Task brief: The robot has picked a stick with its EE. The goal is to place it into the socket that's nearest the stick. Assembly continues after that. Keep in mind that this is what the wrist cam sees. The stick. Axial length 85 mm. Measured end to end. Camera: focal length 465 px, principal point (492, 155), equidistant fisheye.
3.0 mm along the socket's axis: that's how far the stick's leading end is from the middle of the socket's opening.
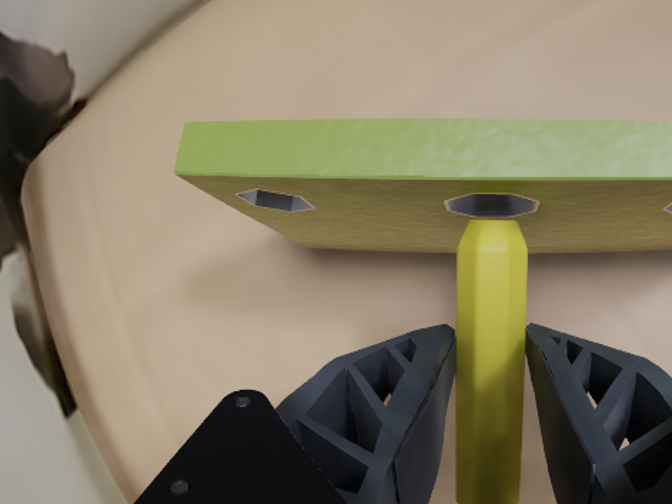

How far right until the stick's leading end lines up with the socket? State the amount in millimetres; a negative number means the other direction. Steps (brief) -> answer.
Leading end at (492, 220), socket at (491, 206)
Gap along the axis ≈ 3.0 mm
Pushed straight in, it lands at (492, 208)
Its miss has a component of 1.2 px right
Scale that way ≈ 3.97 px/mm
Offset = 1.2 / 3.97 = 0.3 mm
Answer: -0.3
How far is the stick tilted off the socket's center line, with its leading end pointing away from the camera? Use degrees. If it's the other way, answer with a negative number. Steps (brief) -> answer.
If it were straight, the stick would be seen about 77° from end-on
It's seen about 89° from end-on
Its rear end leans 89 - 77 = 12° away from the camera, so its leading end points towards the camera
Answer: -12
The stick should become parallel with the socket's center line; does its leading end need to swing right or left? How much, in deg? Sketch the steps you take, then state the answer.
Leading end at (492, 220)
50 mm back along its center line: (489, 408)
If it were straight, that would be at (492, 420)
The difference has a component of 3.2 px left
At about 4.02 px/mm, that's 3.2 / 4.02 = 0.8 mm
Its rear end leans asin(0.8 / 50) = 1° that way, so its leading end points right
Answer: Left, 1°
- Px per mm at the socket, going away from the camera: 1.0
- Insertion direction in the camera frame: [0.00, -0.93, 0.36]
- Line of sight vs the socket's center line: 75°
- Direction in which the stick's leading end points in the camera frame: [0.02, -0.99, 0.16]
